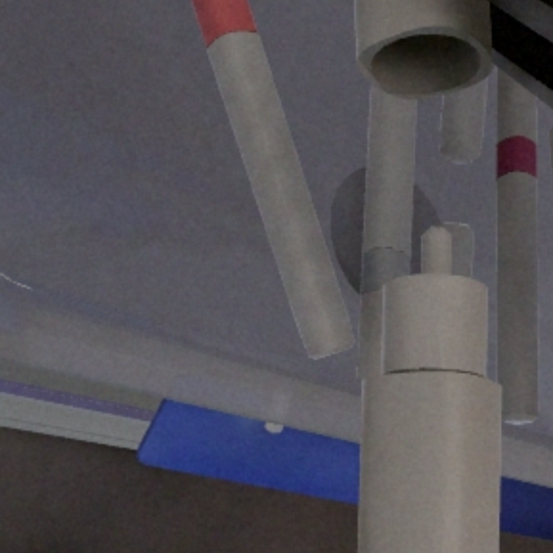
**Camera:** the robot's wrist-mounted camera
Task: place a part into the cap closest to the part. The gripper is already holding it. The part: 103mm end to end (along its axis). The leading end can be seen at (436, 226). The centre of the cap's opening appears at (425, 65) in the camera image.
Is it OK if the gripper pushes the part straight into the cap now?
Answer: No. Tilt the part's back end 5° right, pivoting on its leading end. Then guide it straight in.
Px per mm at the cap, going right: 10.0
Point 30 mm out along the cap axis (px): (442, 362)
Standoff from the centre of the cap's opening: 16.5 mm
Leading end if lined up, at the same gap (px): (434, 227)
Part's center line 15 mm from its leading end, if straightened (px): (445, 377)
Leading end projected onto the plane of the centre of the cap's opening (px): (427, 64)
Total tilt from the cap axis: 5°
